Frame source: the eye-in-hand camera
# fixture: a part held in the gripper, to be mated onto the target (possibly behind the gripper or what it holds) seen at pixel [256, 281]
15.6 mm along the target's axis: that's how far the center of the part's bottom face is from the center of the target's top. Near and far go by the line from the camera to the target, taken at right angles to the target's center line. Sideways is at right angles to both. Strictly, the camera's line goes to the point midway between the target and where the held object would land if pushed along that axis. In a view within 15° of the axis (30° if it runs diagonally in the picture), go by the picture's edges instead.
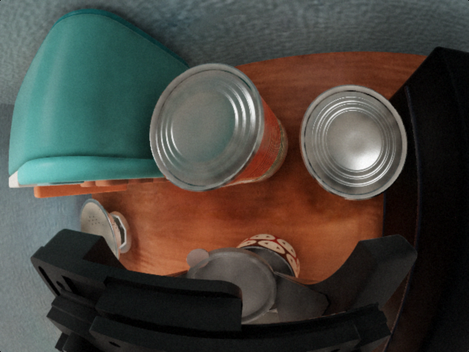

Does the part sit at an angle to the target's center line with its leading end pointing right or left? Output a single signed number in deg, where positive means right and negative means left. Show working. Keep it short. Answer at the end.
Leading end at (230, 286)
10 mm back along its center line: (230, 294)
If it were straight, that would be at (225, 293)
The difference has a component of 4.9 px right
At about 1.41 px/mm, that's 4.9 / 1.41 = 3.5 mm
Its rear end leans asin(3.5 / 10) = 20° that way, so its leading end points left
=> -20
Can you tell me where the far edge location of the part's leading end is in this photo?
(212, 314)
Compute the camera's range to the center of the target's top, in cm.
16.6 cm
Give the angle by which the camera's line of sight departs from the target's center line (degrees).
35°
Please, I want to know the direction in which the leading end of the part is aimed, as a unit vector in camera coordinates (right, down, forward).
[0.01, -0.05, 1.00]
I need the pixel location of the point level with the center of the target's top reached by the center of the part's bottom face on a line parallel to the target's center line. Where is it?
(238, 277)
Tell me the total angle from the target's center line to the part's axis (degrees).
22°
